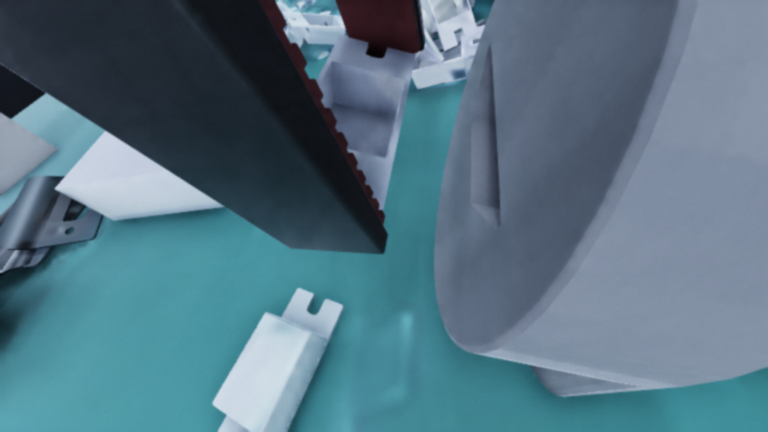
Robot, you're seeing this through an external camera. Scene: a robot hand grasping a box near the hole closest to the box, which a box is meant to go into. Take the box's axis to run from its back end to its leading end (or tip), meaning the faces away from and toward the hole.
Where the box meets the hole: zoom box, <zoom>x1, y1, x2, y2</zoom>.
<zoom>260, 32, 660, 432</zoom>
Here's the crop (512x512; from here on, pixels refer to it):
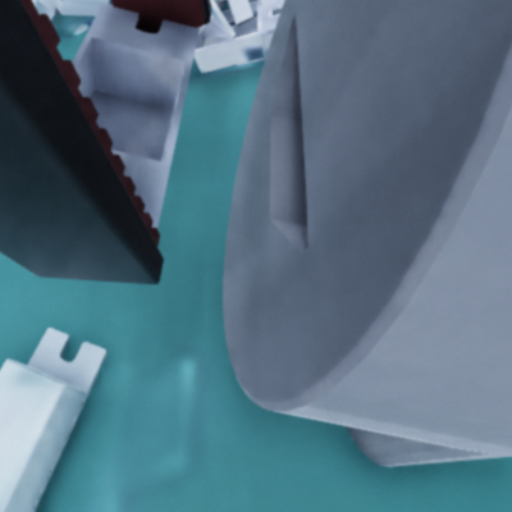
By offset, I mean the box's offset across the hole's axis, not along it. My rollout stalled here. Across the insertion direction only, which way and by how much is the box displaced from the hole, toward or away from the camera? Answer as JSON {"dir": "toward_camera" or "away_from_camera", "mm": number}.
{"dir": "away_from_camera", "mm": 5.9}
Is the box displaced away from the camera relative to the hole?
Yes
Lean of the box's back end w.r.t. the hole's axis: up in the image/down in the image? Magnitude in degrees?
up, 1 degree
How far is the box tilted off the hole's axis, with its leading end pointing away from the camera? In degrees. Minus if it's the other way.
1
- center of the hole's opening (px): (284, 132)
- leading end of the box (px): (178, 132)
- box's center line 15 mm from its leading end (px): (110, 119)
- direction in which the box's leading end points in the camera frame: [0.98, 0.20, -0.01]
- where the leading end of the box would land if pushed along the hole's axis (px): (272, 150)
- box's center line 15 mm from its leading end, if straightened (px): (110, 120)
